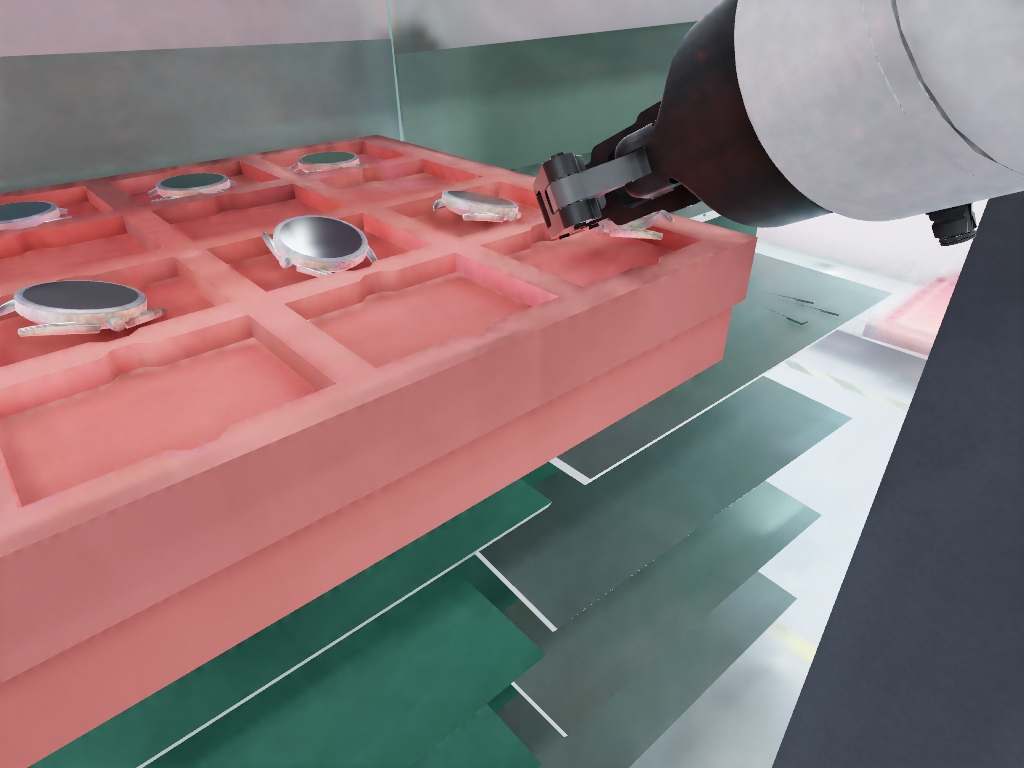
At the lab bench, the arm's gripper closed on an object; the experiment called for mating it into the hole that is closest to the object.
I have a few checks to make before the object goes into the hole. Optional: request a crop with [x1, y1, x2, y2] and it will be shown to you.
[460, 70, 940, 550]
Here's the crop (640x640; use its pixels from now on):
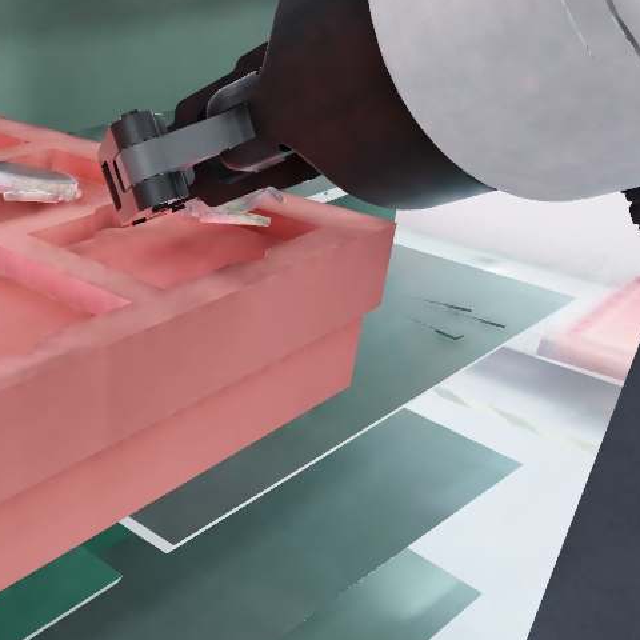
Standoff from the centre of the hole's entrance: 10 mm
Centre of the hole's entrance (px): (175, 230)

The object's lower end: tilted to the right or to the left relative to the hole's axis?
Left

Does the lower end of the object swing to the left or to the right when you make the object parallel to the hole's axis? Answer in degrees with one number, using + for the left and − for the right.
-3.3
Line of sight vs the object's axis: 67.2°

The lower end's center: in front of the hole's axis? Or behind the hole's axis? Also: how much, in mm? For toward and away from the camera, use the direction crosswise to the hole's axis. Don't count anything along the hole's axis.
Behind, 8 mm

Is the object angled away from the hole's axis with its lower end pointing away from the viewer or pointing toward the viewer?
Away
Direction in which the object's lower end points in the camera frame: [-0.04, 0.79, 0.61]
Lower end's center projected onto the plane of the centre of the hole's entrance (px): (201, 225)
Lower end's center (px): (203, 201)
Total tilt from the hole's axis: 6.4°
